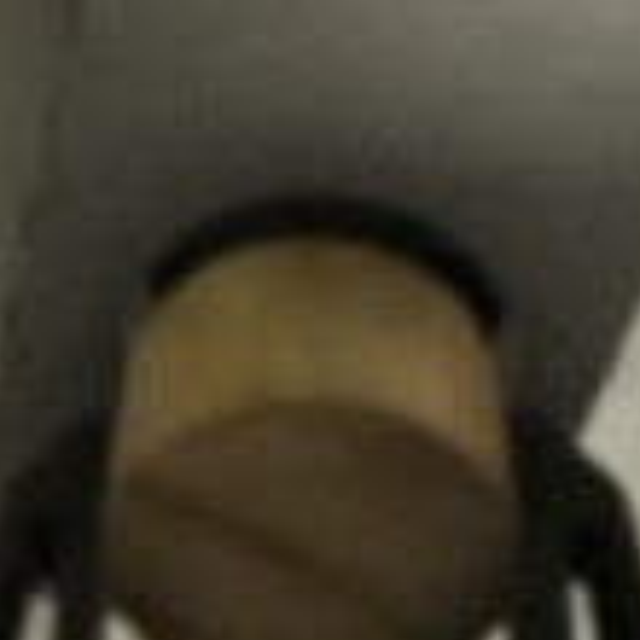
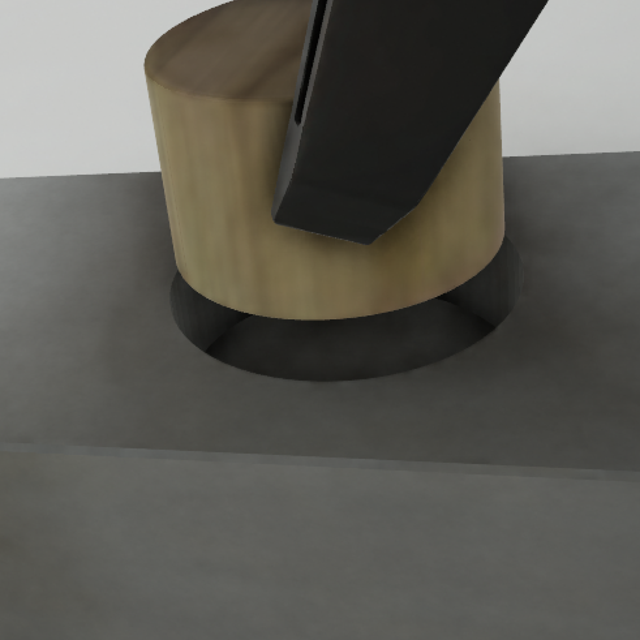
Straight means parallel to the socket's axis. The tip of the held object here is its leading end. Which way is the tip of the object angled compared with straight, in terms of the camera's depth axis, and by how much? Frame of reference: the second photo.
Toward the camera, 3.3°
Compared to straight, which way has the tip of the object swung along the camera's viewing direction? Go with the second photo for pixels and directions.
Toward the camera
